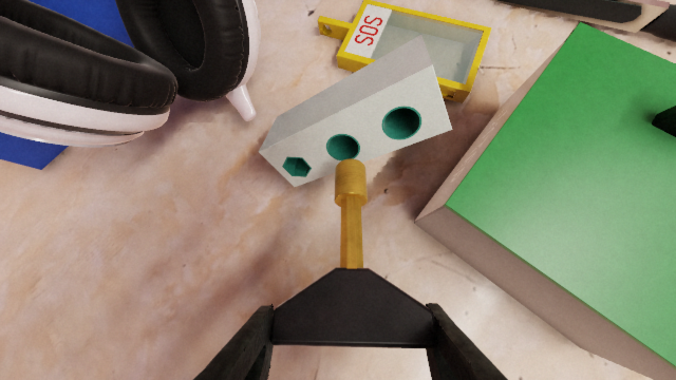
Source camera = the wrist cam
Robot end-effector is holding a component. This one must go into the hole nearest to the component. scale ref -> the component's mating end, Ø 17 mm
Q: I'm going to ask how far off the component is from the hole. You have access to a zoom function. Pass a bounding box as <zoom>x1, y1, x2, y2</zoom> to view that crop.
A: <zoom>290, 70, 470, 250</zoom>
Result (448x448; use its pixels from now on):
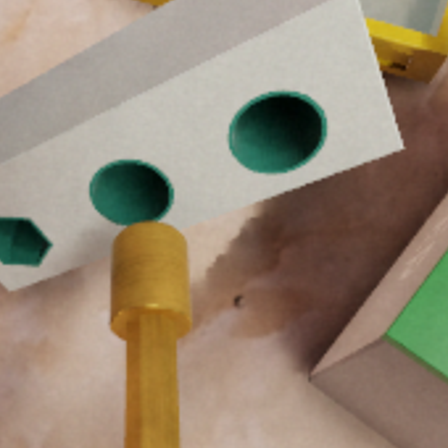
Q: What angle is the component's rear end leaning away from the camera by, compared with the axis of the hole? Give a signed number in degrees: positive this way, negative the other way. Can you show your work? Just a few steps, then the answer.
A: If it were straight, the component would be seen about 43° from end-on
It's seen about 54° from end-on
Its rear end leans 54 - 43 = 11° further from the camera, so its leading end points nearer to the camera
=> 11
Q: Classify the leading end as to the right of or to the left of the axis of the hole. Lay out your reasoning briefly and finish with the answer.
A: Leading end at (149, 240), hole at (131, 194)
Gap along the axis ≈ 18.2 mm
Pushed straight in, it lands at (155, 190)
Its miss has a component of 23.3 px to the right
Scale that way ≈ 4.07 px/mm
Offset = 23.3 / 4.07 = 5.7 mm
=> right
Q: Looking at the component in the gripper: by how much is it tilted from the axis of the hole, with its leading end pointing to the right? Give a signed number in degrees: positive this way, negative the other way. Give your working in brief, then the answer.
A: Leading end at (149, 240)
30 mm back along its center line: (151, 362)
If it were straight, that would be at (136, 347)
The difference has a component of 17.1 px to the right
At about 5.15 px/mm, that's 17.1 / 5.15 = 3.3 mm
Its rear end leans asin(3.3 / 30) = 6° that way, so its leading end points to the left
=> -6
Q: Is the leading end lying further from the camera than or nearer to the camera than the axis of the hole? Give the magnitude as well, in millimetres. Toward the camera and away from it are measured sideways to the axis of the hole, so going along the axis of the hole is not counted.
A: nearer, 2.3 mm
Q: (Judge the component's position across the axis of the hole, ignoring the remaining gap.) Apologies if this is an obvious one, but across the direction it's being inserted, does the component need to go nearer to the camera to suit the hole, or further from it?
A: further
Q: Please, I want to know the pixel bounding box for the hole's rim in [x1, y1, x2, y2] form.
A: [93, 163, 169, 223]
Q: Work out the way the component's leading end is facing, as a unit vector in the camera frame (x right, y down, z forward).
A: [0.02, -0.86, 0.51]
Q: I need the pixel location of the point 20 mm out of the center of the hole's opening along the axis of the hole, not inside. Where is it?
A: (122, 250)
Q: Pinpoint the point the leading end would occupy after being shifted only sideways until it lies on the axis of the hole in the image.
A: (123, 244)
